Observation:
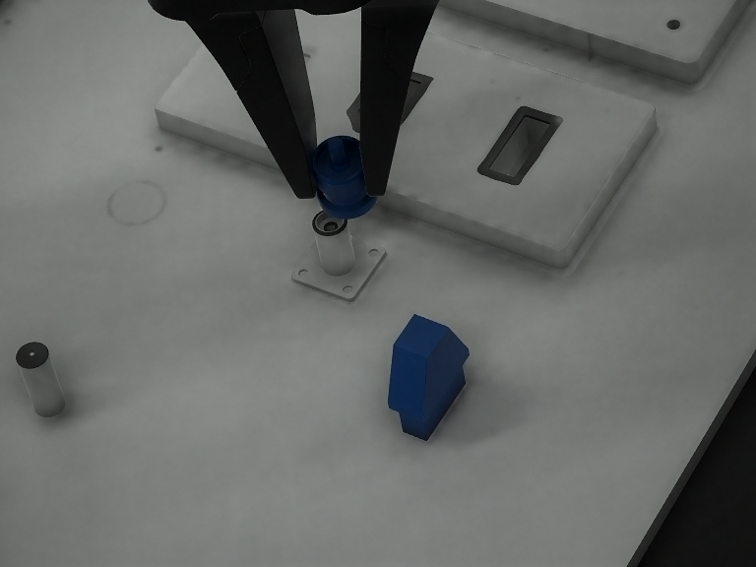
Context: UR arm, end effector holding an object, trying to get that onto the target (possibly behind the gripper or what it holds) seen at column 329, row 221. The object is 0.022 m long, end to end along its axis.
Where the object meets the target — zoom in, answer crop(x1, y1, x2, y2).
crop(260, 130, 440, 310)
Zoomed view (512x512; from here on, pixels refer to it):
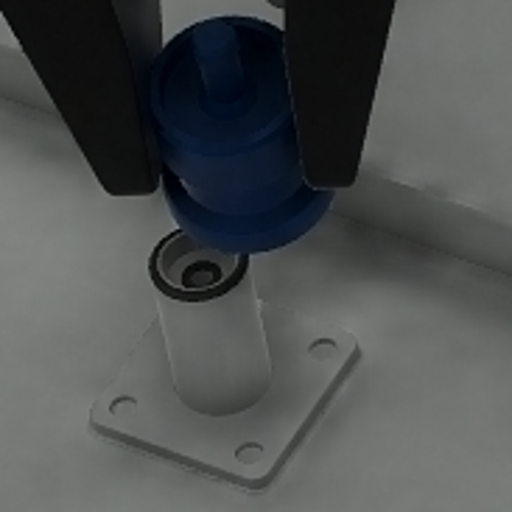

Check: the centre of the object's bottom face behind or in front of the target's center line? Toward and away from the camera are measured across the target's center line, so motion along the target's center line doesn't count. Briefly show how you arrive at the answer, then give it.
Leading end at [252, 181], target at [197, 259]
Gap along the axis ≈ 10.1 mm
Pushed straight on, it lands at [268, 261]
Its miss has a component of 17.1 px toward the viewer
Scale that way ≈ 9.05 px/mm
Offset = 17.1 / 9.05 = 1.9 mm
Answer: in front

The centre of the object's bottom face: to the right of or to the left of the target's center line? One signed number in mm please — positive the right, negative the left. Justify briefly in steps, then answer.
Leading end at [252, 181], target at [197, 259]
Gap along the axis ≈ 10.1 mm
Pushed straight on, it lands at [268, 261]
Its miss has a component of 68.6 px to the right
Scale that way ≈ 12.07 px/mm
Offset = 68.6 / 12.07 = 5.7 mm
Answer: 5.7

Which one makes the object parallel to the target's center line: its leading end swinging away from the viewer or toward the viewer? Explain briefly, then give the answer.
Leading end at [252, 181]
20 mm back along its center line: [214, 52]
If it were straight, that would be at [218, 17]
The difference has a component of 30.3 px toward the viewer
At about 9.17 px/mm, that's 30.3 / 9.17 = 3.3 mm
Its rear end leans asin(3.3 / 20) = 9° that way, so its leading end points away from the viewer
Answer: toward

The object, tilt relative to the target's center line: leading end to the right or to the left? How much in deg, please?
2° right

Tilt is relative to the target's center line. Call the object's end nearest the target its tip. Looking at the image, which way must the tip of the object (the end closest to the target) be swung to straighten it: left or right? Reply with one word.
left

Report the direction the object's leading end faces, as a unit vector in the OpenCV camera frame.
[0.14, 0.49, 0.86]

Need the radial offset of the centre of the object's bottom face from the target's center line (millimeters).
6.0
